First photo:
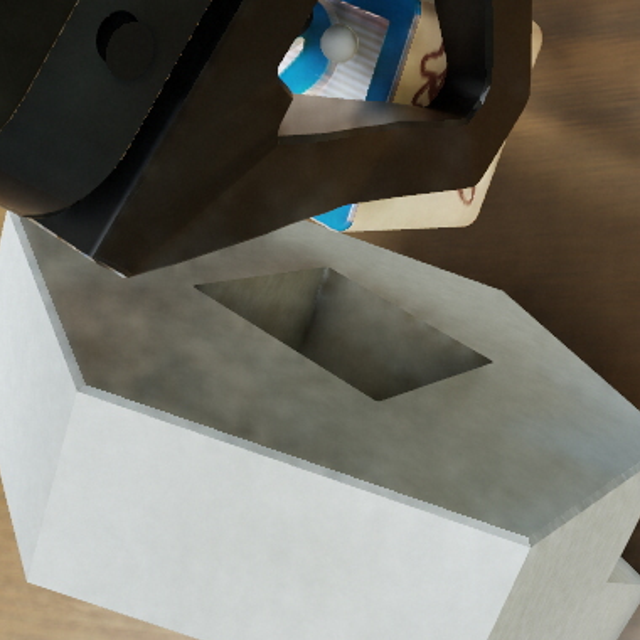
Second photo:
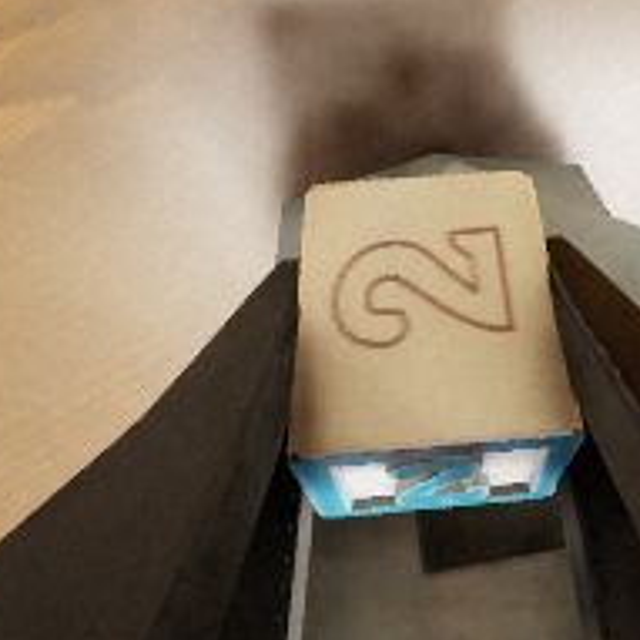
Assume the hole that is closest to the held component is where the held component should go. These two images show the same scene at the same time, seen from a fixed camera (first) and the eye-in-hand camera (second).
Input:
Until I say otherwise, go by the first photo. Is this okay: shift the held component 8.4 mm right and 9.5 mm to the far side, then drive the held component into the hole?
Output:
Not yet. That move goes the wrong way. Twist the held component 4° counterclockwise, as seen from its tail end. Move the held component 8.4 mm right and 9.5 mm to the near side. Then slide it straight in.
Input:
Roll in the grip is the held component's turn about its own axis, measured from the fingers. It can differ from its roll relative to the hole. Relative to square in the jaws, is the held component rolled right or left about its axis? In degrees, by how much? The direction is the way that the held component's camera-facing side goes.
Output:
0°
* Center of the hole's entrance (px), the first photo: (349, 325)
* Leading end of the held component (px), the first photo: (331, 191)
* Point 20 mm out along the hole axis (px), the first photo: (398, 189)
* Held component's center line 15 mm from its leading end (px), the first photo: (365, 86)
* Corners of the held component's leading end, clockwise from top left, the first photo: (183, 147), (323, 154), (471, 231), (342, 238)
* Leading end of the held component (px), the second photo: (429, 378)
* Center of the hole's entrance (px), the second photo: (507, 425)
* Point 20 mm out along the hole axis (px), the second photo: (520, 382)
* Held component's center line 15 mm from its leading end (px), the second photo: (428, 339)
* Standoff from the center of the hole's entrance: 14.4 mm
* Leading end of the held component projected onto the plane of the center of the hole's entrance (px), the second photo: (428, 409)
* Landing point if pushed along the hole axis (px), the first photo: (300, 284)
